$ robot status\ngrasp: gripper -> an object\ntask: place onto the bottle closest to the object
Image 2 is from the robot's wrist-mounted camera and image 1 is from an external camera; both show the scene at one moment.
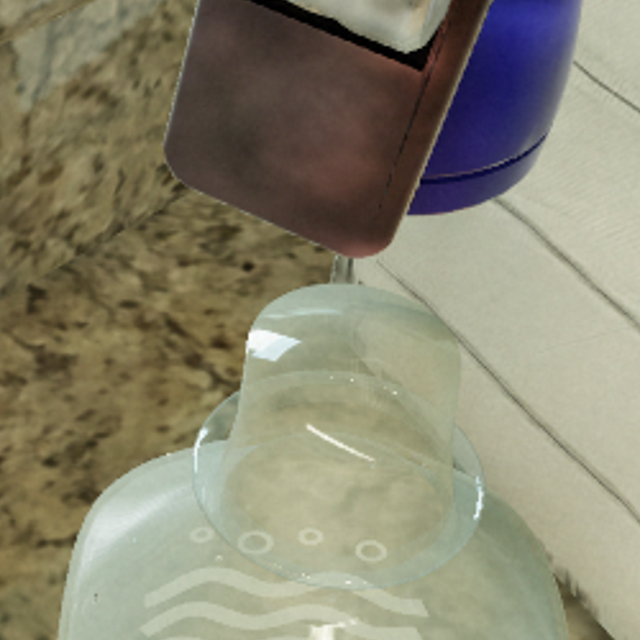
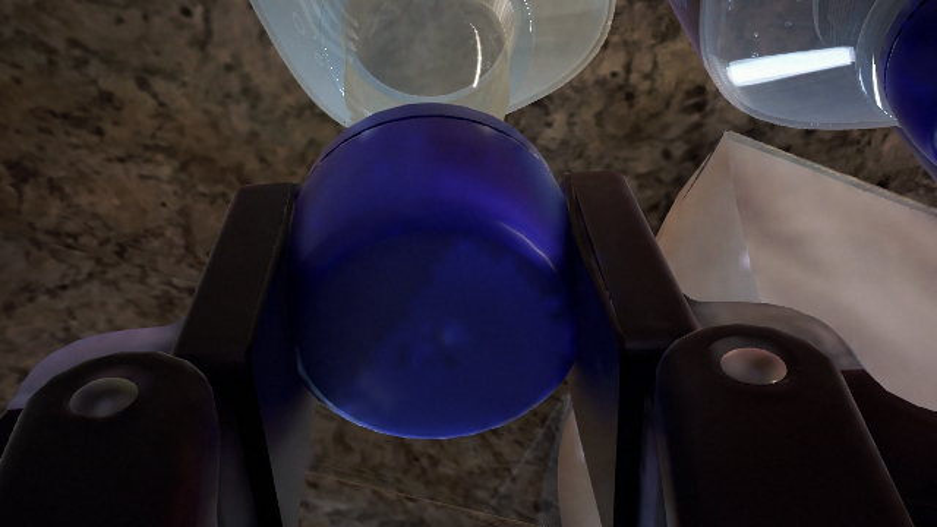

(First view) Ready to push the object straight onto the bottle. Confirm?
Yes. It's lined up and straight, so slide it straight on.
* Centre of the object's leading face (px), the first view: (388, 127)
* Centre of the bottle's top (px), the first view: (353, 352)
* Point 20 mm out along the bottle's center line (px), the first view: (374, 204)
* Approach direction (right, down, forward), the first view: [0.00, 0.76, 0.65]
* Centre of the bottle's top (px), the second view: (427, 95)
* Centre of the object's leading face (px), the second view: (430, 213)
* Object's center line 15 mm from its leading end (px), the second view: (433, 297)
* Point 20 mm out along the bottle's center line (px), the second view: (427, 171)
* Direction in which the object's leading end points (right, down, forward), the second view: [-0.05, -0.60, 0.80]
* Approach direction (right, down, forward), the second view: [-0.03, -0.60, 0.80]
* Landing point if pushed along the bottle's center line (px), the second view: (430, 92)
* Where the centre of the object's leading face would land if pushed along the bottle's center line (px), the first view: (356, 356)
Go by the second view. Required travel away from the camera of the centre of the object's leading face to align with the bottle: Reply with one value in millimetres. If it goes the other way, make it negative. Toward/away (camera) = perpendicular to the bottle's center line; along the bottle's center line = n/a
0.5
